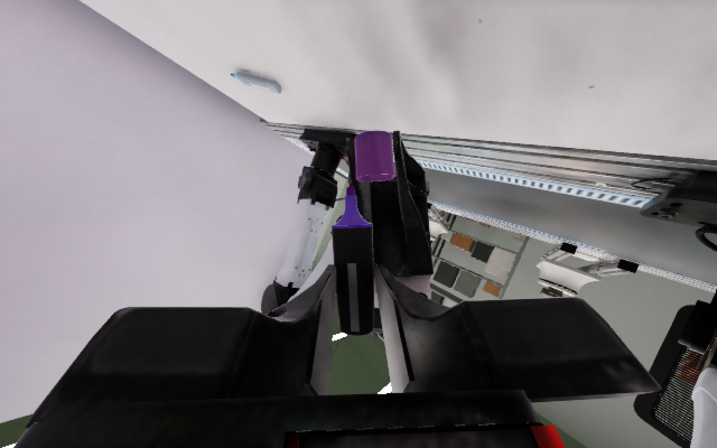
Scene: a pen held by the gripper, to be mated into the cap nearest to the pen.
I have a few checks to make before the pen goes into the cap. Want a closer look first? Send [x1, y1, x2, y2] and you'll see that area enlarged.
[270, 120, 430, 280]
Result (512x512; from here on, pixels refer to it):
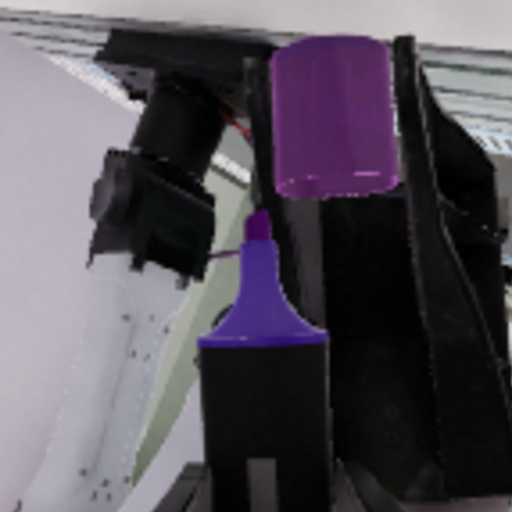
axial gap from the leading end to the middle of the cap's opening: 0.0062 m
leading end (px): (256, 209)
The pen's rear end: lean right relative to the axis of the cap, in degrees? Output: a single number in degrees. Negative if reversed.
-1
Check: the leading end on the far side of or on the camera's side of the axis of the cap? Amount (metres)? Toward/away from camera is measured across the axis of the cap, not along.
Unclear from this view: probably between 0.0120 m to the camera's side and 0.0010 m to the camera's side. I'd look again from closer, or from another side.
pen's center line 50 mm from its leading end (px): (267, 445)
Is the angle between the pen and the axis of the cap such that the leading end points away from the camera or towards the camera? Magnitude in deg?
towards, 10°
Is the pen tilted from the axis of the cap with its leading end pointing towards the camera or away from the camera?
towards
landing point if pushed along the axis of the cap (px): (255, 180)
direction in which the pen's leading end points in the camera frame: [-0.04, -1.00, -0.08]
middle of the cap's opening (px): (337, 186)
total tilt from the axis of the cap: 10°
